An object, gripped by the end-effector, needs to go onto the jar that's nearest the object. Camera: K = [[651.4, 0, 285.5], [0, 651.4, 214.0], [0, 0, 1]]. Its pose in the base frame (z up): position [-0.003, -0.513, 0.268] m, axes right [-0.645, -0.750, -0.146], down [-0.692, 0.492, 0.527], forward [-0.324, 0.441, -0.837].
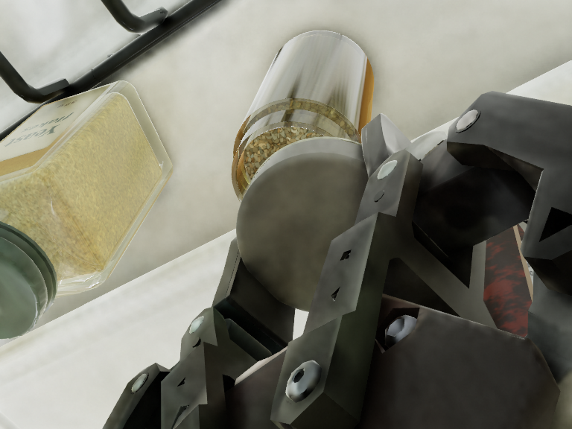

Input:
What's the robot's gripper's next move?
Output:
Swing the object's tail end 8.5 degrees away from the camera, pivoting on its leading end. Move the object 11.8 mm left and 6.1 mm away from the camera. Then slide it straight on.

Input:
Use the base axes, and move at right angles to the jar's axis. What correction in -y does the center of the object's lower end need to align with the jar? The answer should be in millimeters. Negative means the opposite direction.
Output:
-12.2

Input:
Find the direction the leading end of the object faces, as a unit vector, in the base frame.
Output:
[-0.12, 0.09, -0.99]

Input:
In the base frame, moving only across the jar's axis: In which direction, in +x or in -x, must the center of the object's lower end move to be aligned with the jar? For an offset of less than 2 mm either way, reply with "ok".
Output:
+x

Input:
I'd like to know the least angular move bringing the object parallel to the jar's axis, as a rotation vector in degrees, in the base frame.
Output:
[-5, -7, 0]
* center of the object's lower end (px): (327,217)
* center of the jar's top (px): (293,180)
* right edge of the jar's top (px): (356,195)
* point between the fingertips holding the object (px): (329,199)
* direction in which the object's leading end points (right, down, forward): [0.15, -0.39, 0.91]
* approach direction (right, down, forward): [0.15, -0.53, 0.84]
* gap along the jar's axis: 25.4 mm
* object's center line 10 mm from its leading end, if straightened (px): (323,238)
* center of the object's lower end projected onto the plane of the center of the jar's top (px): (335,172)
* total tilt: 8.7 degrees
